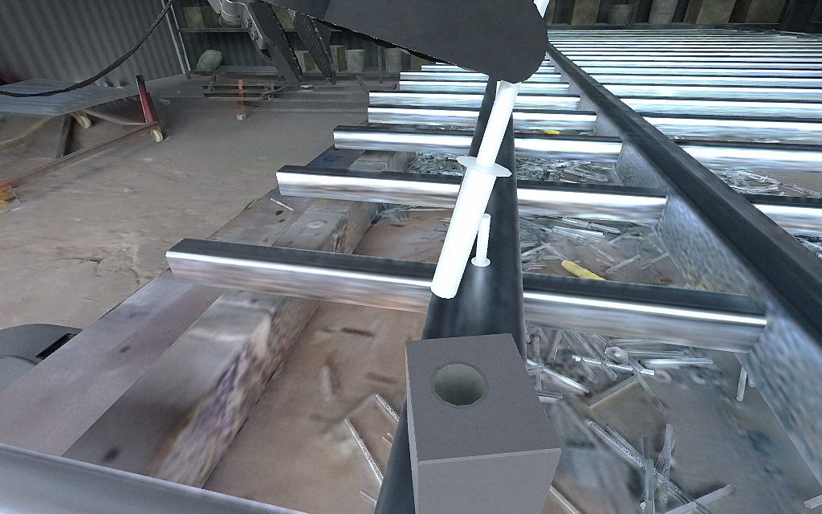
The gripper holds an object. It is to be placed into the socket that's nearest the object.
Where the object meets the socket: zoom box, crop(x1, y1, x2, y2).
crop(270, 60, 700, 490)
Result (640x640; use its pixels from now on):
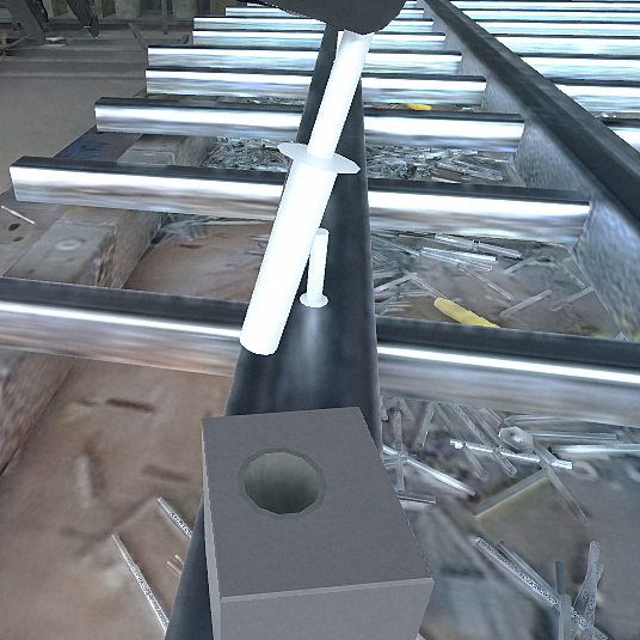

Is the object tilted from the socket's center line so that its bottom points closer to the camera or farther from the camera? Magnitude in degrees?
5 degrees closer

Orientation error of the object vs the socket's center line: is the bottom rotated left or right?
left

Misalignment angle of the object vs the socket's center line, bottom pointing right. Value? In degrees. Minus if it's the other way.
-13

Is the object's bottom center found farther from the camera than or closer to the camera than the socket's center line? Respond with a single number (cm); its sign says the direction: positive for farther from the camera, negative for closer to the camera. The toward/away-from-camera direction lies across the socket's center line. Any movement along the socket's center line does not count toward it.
0.09

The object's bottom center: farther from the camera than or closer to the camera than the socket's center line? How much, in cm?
0.09 cm farther
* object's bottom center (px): (258, 343)
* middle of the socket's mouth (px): (281, 481)
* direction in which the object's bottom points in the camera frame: [-0.22, 0.85, 0.48]
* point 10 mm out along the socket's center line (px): (285, 432)

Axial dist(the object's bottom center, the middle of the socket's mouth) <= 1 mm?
no
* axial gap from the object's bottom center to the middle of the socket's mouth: 2.42 cm
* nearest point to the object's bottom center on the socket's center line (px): (291, 349)
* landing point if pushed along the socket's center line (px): (253, 474)
